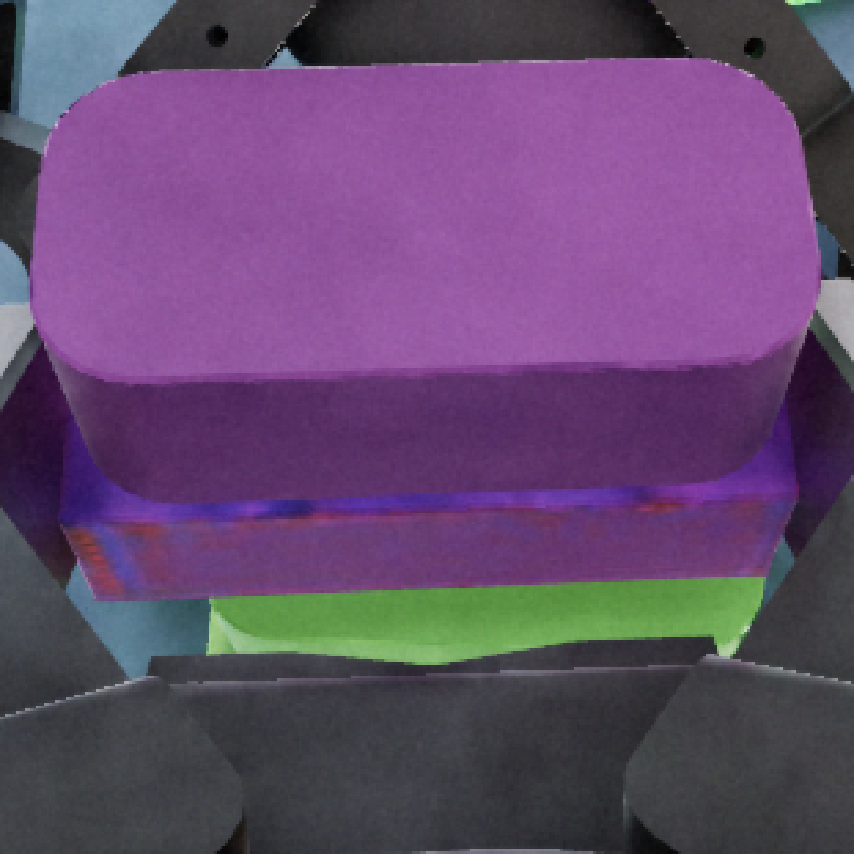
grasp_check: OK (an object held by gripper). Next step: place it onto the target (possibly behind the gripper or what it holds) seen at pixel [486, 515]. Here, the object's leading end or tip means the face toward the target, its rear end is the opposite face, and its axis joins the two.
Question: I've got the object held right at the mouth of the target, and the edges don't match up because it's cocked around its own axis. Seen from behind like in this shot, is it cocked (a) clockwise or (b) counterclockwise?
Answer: b
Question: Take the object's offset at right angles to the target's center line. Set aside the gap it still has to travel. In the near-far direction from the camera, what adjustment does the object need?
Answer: Move it nearer the camera.
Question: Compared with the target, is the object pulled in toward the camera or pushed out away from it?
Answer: Pushed out
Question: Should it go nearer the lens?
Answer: Yes
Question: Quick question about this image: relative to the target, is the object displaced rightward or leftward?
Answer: It's displaced leftward.
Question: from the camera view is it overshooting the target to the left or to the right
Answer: to the left
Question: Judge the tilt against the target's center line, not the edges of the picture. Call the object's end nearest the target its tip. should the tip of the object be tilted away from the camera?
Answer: yes
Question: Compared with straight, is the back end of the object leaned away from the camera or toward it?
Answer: Away from the camera
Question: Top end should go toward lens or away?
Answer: toward
